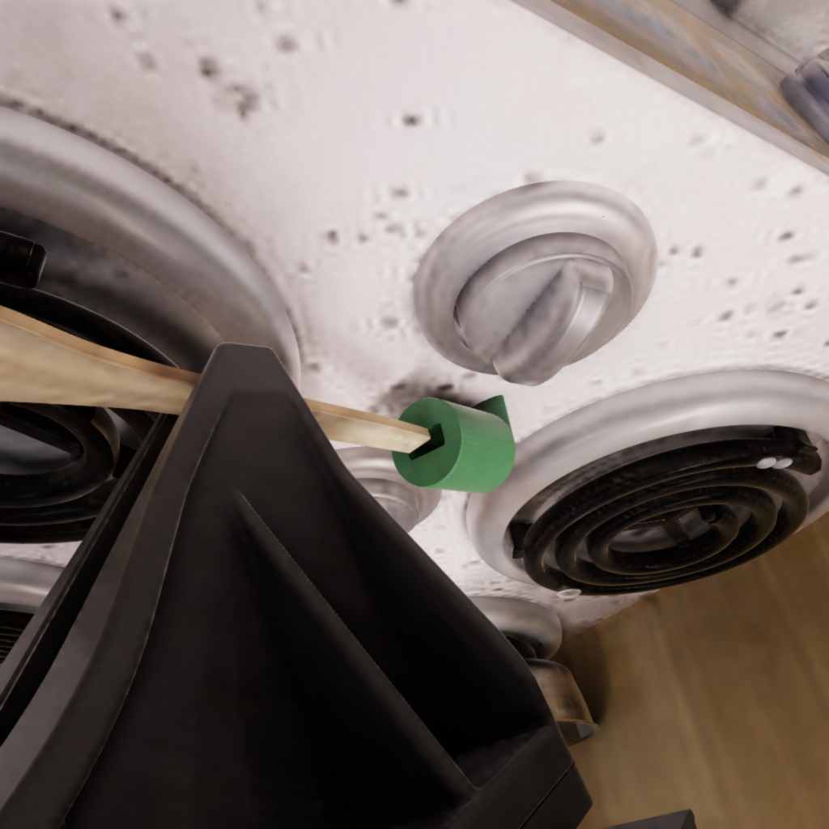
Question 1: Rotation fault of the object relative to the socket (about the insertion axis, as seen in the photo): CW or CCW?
CCW
